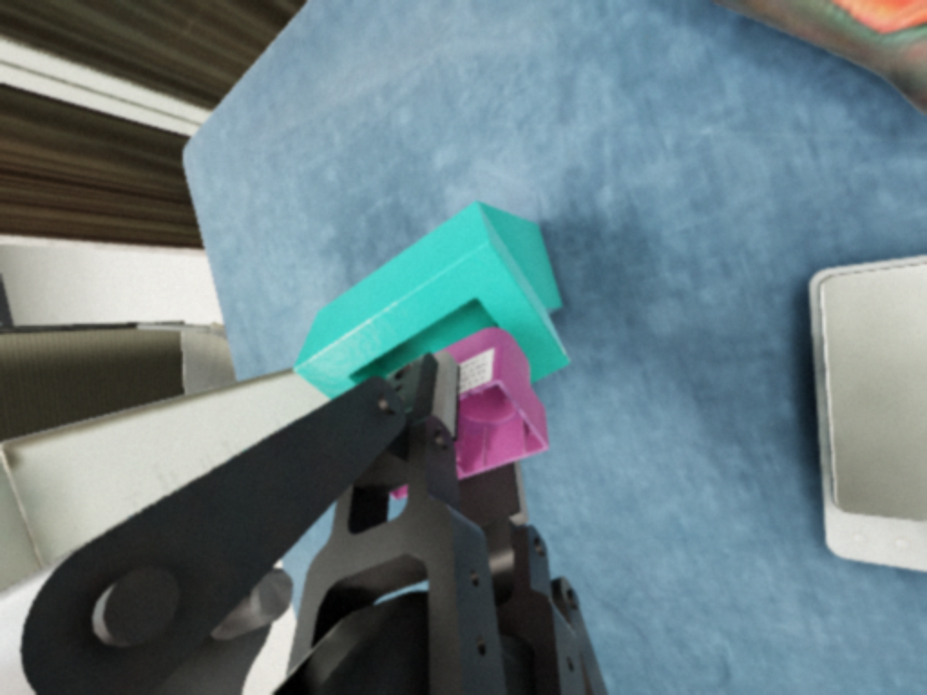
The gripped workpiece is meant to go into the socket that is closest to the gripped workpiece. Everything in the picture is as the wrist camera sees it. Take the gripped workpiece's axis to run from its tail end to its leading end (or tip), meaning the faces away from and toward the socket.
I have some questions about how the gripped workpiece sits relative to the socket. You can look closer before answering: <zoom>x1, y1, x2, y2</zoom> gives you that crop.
<zoom>290, 160, 630, 500</zoom>
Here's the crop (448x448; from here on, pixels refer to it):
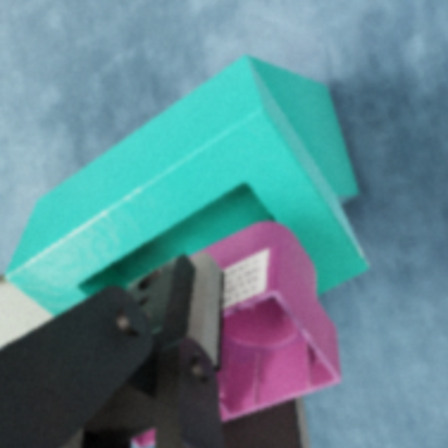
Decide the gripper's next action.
Swing the gripped workpiece's tail end 10.2° to the right and 3.2° away from the viewer, pivoting on its leading end. Move the gripped workpiece 8.8 mm to the left and 1.8 mm toward the viewer. Then push it straight in.
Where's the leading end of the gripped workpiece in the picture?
(217, 286)
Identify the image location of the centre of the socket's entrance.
(188, 270)
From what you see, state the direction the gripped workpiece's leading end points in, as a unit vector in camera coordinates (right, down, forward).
[0.11, -0.55, 0.83]
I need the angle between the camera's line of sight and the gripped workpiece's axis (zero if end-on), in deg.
38.5
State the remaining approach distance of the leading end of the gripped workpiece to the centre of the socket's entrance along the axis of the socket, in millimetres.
6.2 mm
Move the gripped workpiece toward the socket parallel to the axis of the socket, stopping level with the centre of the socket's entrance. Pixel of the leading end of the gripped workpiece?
(216, 273)
